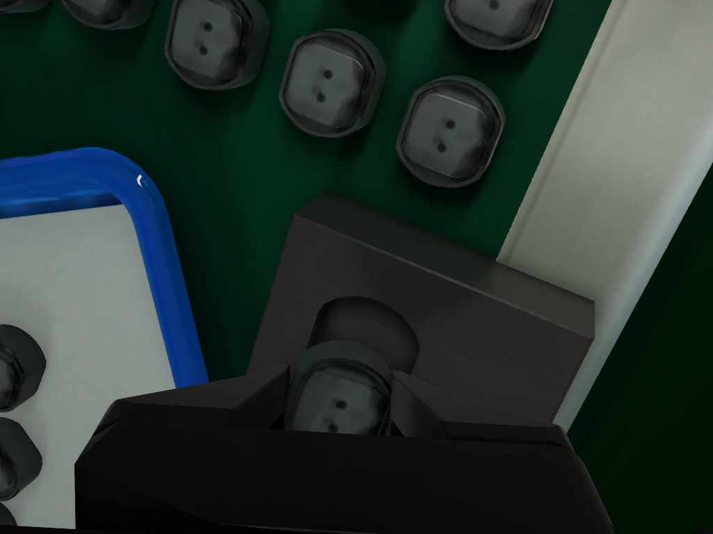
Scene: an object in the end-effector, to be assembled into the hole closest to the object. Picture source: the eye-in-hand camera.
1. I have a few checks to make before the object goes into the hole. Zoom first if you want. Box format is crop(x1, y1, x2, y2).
crop(220, 260, 470, 510)
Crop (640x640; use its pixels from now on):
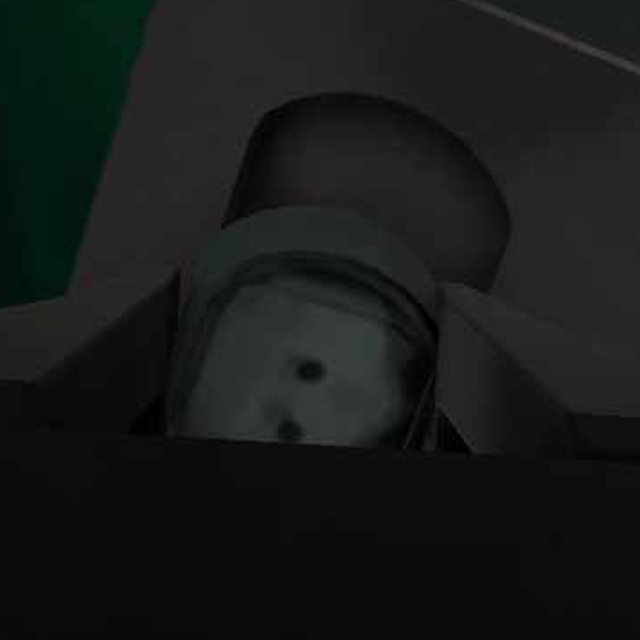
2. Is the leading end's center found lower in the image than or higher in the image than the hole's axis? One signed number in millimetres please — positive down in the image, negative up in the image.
2.0
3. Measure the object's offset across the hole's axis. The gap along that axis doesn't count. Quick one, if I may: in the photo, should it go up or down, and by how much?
Up, 2.0 mm
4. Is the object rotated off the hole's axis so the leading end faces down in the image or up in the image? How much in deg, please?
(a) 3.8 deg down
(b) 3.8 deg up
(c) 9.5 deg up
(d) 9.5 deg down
a
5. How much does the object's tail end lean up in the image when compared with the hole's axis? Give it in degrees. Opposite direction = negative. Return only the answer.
3.8
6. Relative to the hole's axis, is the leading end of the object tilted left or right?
left
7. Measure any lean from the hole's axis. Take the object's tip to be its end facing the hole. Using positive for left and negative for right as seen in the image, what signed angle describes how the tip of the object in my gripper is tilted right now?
15.5°
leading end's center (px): (304, 338)
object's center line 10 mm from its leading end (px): (301, 383)
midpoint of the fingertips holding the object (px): (304, 339)
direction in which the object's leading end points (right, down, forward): [0.01, -0.26, 0.97]
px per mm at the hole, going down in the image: 8.7
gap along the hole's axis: 18.8 mm
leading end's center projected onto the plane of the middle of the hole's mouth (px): (357, 256)
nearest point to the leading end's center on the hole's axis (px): (306, 320)
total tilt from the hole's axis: 15.9 deg
